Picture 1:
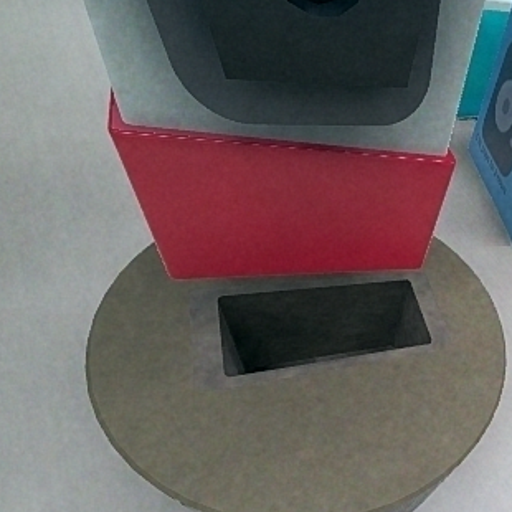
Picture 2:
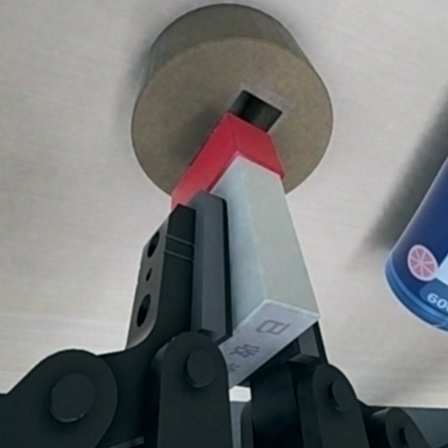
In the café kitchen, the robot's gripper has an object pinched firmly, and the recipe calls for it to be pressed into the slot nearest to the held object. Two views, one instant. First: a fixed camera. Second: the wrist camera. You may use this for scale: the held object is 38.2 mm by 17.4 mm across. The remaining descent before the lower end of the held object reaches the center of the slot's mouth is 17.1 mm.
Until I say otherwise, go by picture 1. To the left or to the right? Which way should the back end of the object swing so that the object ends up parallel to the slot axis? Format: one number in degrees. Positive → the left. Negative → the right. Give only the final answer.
2
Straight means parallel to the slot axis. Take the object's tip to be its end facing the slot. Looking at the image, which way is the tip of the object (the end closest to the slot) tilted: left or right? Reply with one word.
left
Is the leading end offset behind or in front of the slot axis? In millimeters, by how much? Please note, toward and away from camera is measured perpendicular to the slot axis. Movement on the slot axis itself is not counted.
Behind, 5.9 mm
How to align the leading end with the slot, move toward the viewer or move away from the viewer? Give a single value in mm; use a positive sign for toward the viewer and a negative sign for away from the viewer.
5.9
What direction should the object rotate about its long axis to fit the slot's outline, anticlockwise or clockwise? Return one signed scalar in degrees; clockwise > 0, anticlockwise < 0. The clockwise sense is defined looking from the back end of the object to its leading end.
0
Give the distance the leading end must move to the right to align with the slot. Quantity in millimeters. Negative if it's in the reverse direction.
4.0
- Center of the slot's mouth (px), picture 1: [331, 321]
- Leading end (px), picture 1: [304, 236]
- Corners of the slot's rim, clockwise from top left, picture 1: [216, 296], [409, 279], [433, 343], [224, 377]
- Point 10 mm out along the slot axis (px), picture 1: [330, 289]
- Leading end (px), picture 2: [218, 166]
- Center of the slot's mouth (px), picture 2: [234, 140]
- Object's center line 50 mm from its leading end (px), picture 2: [236, 290]
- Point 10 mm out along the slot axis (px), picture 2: [237, 155]
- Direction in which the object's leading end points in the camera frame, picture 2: [-0.11, -0.61, 0.79]
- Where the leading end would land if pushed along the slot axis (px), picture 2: [215, 139]
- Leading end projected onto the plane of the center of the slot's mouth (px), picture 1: [309, 297]
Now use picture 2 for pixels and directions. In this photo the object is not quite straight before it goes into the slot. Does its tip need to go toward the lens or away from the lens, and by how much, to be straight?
Toward the lens, 2°
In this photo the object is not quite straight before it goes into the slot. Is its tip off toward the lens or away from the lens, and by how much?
Away from the lens, 2°
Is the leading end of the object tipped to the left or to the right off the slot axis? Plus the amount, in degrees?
Left, 1°
